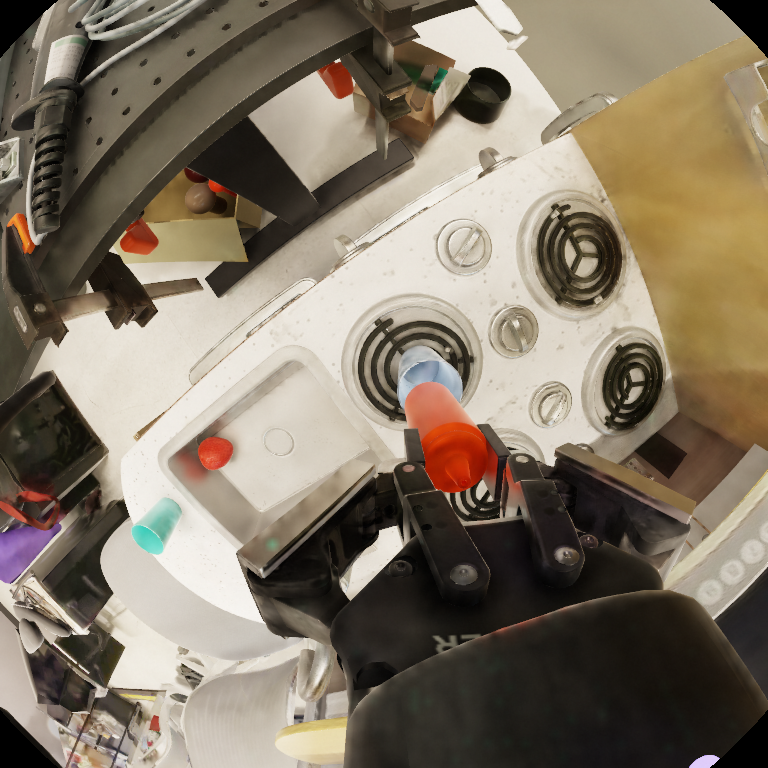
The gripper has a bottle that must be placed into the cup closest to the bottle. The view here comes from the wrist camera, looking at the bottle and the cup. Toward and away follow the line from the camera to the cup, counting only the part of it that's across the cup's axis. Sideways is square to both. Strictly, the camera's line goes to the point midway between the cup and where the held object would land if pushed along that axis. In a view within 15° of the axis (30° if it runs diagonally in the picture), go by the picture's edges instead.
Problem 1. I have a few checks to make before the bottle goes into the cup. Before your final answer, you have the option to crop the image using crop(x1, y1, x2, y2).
crop(310, 310, 530, 530)
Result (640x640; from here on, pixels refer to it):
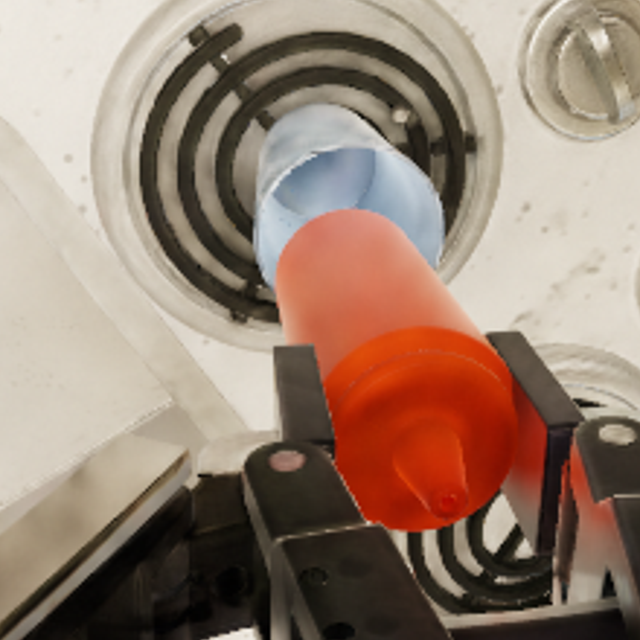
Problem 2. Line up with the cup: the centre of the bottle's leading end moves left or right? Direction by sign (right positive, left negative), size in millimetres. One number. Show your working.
Leading end at (346, 278), cup at (350, 237)
Gap along the axis ≈ 21.5 mm
Pushed straight in, it lands at (333, 246)
Its miss has a component of 19.6 px left
Scale that way ≈ 4.03 px/mm
Offset = 19.6 / 4.03 = 4.9 mm
Answer: 4.9
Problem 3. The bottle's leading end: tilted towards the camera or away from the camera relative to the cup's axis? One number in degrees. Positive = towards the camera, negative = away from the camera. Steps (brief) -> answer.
Leading end at (346, 278)
50 mm back along its center line: (383, 357)
If it were straight, that would be at (389, 378)
The difference has a component of 20.7 px towards the camera
At about 4.77 px/mm, that's 20.7 / 4.77 = 4.3 mm
Its back end leans asin(4.3 / 50) = 5° that way, so its leading end points away from the camera
Answer: -5
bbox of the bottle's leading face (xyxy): [274, 207, 417, 346]
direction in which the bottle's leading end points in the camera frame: [-0.01, -0.23, 0.97]
